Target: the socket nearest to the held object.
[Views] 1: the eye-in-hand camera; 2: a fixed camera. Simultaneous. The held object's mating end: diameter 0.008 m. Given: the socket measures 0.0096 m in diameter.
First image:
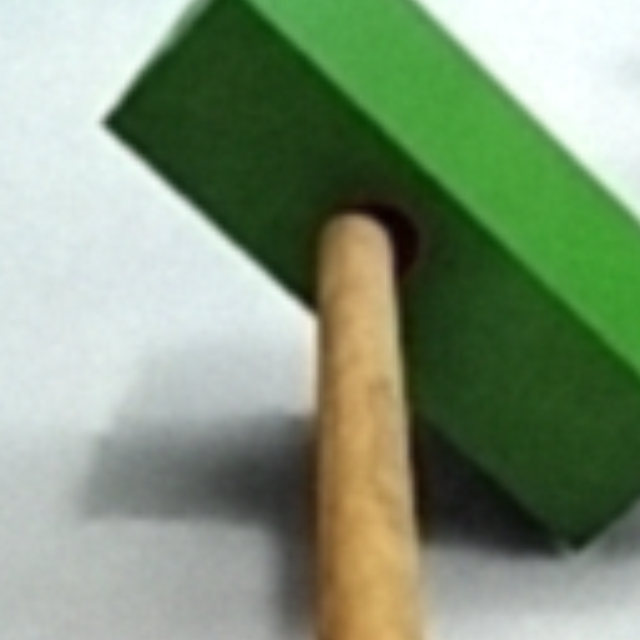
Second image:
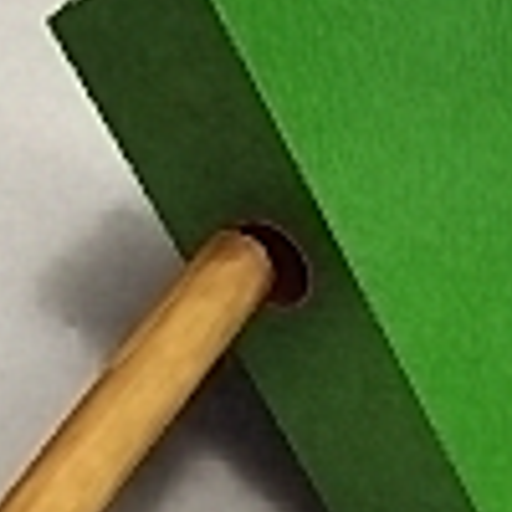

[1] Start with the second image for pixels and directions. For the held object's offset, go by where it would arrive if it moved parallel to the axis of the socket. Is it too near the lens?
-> No
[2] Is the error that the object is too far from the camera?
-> Yes
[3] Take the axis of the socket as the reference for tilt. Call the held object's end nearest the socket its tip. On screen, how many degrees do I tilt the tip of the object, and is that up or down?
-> 7°, down
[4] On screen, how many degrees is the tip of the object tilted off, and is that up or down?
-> 7°, up
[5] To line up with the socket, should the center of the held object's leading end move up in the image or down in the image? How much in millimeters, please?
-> 2.2 mm down
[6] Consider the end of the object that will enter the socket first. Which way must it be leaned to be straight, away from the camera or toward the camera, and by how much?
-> Toward the camera, 3°
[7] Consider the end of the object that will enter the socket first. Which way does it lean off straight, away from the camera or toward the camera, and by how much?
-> Away from the camera, 3°
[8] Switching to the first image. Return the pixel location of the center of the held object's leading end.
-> (353, 244)
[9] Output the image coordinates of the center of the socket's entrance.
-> (376, 243)
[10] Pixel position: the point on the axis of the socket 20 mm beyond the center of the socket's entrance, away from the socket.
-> (356, 312)
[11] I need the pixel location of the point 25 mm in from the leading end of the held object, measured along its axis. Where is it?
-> (357, 334)
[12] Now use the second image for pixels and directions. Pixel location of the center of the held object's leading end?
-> (245, 256)
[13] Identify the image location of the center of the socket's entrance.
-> (268, 264)
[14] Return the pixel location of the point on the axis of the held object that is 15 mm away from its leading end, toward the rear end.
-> (168, 355)
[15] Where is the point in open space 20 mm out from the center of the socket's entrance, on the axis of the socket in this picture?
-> (144, 386)
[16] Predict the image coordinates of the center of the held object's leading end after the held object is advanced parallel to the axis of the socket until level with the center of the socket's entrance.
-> (249, 252)
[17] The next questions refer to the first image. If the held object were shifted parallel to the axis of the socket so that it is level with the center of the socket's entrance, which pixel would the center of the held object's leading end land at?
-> (354, 242)
